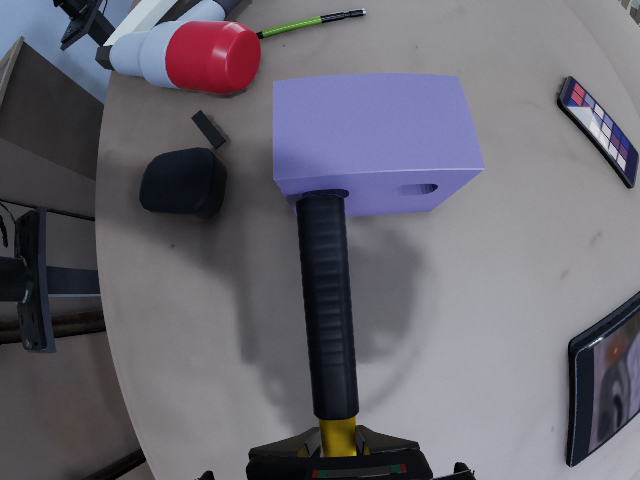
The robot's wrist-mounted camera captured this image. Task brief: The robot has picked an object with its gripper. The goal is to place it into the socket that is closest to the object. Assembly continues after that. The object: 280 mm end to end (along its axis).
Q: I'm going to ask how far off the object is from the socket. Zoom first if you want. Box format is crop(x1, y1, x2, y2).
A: crop(170, 120, 440, 390)
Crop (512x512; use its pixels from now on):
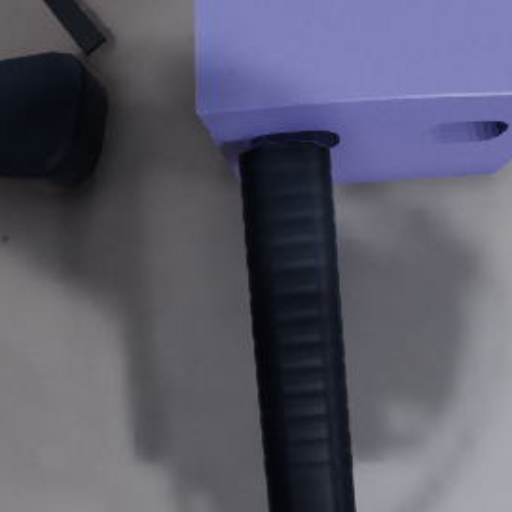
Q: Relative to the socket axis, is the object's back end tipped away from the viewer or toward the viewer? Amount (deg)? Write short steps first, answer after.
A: If it were straight, the object would be seen about 74° from end-on
It's seen about 75° from end-on
Its back end leans 75 - 74 = 1° away from the viewer, so its leading end points toward the viewer
Answer: Away, 1 degree
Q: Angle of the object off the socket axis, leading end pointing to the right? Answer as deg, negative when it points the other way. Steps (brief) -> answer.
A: Leading end at [283, 149]
50 mm back along its center line: [296, 308]
If it were straight, that would be at [294, 308]
The difference has a component of 2.5 px to the right
At about 3.27 px/mm, that's 2.5 / 3.27 = 0.8 mm
Its back end leans asin(0.8 / 50) = 1° that way, so its leading end points to the left
Answer: -1
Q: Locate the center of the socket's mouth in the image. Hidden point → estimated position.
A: [293, 143]
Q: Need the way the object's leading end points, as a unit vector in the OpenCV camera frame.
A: [-0.08, -0.99, 0.11]
